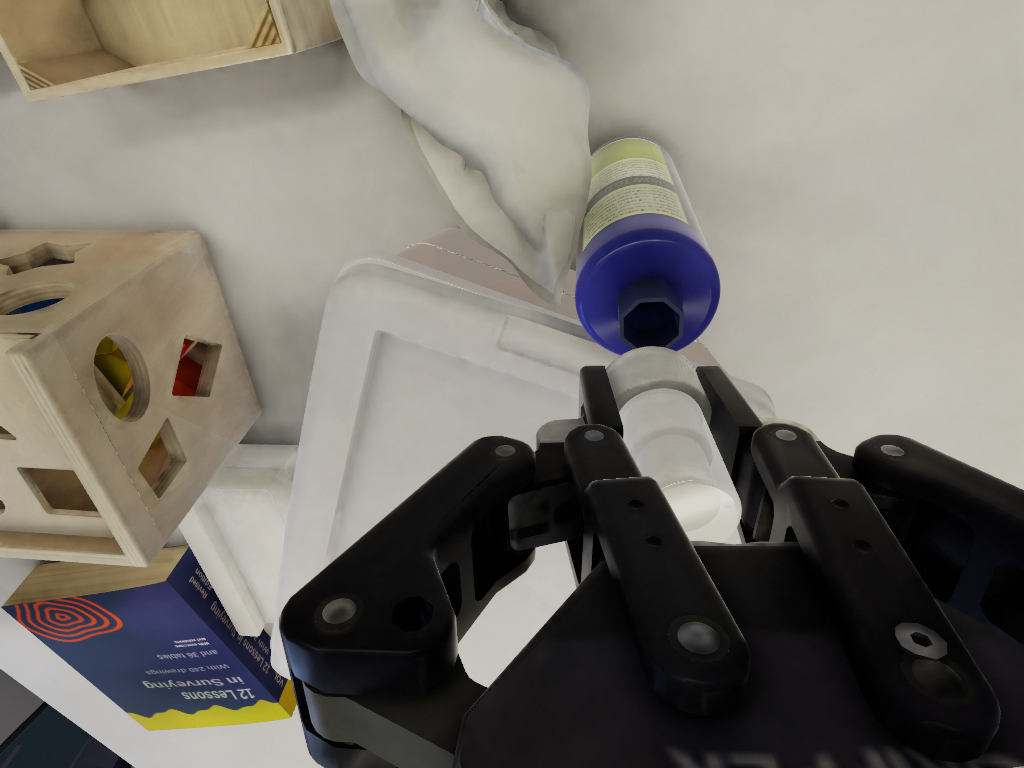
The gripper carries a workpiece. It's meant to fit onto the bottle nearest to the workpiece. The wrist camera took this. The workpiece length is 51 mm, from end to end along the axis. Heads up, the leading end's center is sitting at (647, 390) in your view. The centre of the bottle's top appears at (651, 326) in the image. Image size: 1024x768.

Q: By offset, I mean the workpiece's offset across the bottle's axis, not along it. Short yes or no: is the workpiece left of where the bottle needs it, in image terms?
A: Yes
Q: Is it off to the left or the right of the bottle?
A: left
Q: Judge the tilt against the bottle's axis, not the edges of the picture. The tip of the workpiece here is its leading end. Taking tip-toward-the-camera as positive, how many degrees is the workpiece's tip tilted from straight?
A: -2.8 degrees
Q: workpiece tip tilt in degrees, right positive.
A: -5.4
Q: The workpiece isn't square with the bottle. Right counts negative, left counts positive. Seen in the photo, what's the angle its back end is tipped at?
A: -5.4°
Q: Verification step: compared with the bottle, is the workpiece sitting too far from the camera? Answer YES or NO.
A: NO
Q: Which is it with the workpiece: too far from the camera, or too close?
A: Too close to the camera, 1.6 mm.
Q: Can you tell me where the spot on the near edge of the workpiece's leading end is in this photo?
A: (639, 347)
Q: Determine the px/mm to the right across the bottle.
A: 3.1
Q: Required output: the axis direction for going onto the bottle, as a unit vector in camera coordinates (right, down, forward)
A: [0.10, -0.57, 0.82]
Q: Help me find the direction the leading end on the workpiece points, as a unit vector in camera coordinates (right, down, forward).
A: [0.02, -0.51, 0.86]
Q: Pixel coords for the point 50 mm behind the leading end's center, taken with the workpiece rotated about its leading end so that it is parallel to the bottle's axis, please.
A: (666, 527)
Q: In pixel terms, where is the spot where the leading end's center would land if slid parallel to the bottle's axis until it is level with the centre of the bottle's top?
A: (638, 324)
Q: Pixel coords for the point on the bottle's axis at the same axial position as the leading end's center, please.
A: (663, 392)
